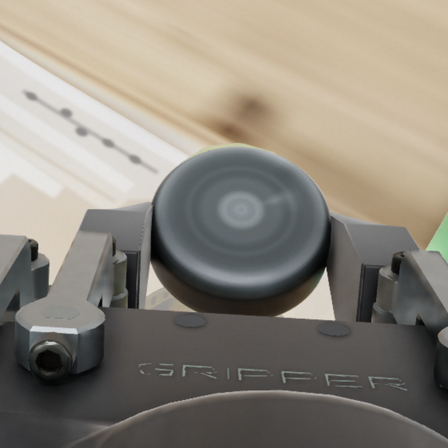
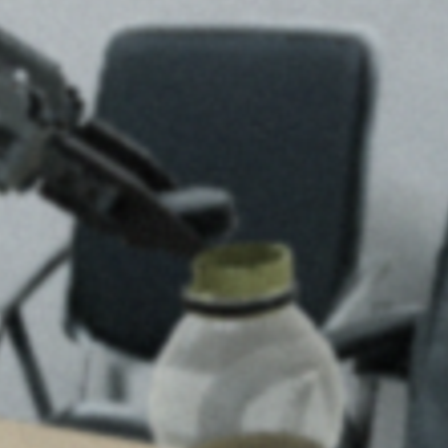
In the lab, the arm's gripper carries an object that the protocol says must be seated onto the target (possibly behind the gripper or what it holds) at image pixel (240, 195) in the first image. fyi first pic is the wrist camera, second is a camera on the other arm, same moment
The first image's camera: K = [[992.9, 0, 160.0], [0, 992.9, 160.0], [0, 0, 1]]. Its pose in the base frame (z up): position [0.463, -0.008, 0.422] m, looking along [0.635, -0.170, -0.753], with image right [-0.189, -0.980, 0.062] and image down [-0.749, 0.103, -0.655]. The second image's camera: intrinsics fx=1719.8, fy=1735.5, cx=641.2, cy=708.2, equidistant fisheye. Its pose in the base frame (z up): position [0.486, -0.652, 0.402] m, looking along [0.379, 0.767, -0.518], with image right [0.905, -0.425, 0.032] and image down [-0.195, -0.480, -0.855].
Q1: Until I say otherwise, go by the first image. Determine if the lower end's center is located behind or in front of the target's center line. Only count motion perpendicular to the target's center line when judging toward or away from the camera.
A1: In front
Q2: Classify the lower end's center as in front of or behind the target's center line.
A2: In front
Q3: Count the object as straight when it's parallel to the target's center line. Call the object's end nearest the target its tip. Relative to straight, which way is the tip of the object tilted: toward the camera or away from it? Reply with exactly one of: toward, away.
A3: away
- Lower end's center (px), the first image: [237, 244]
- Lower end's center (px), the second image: [179, 235]
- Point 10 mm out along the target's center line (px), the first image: [245, 169]
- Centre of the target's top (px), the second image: [241, 256]
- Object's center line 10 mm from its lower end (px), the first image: [240, 218]
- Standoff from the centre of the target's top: 8.9 mm
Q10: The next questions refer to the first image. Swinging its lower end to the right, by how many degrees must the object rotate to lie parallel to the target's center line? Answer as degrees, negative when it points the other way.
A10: -3.0
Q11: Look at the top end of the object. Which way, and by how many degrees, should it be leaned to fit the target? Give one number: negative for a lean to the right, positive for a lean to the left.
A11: -3.0°
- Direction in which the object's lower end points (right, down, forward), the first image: [0.00, 0.63, 0.78]
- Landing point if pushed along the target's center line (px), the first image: [232, 266]
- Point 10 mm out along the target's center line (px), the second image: [240, 229]
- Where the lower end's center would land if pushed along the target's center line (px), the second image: [181, 259]
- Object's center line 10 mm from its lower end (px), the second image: [176, 208]
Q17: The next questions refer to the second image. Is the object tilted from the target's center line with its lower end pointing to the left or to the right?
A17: Right
